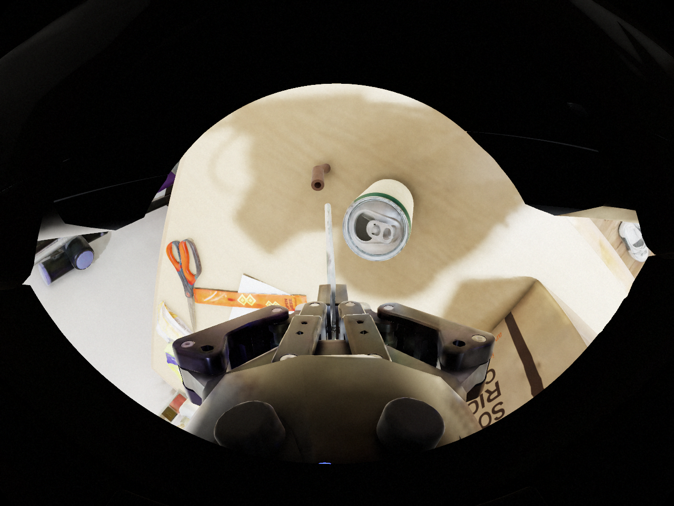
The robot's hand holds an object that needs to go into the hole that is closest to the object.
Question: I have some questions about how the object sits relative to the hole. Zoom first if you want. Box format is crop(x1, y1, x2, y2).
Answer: crop(290, 150, 390, 250)
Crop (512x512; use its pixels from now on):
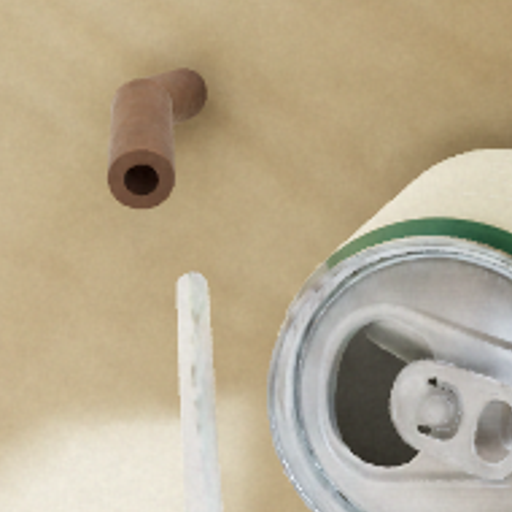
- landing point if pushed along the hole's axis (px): (190,251)
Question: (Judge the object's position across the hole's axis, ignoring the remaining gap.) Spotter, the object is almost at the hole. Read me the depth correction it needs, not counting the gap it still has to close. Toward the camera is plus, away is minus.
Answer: +15.9 mm
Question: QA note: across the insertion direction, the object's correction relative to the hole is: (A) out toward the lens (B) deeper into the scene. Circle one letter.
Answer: A
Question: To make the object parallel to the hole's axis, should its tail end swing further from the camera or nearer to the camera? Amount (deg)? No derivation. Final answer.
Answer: 0 degrees
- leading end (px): (192,285)
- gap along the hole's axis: 13.6 mm
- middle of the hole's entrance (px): (141,179)
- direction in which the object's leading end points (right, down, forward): [-0.05, -0.64, 0.77]
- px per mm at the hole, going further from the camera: 4.7
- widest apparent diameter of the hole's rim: 35 px
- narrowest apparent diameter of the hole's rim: 31 px
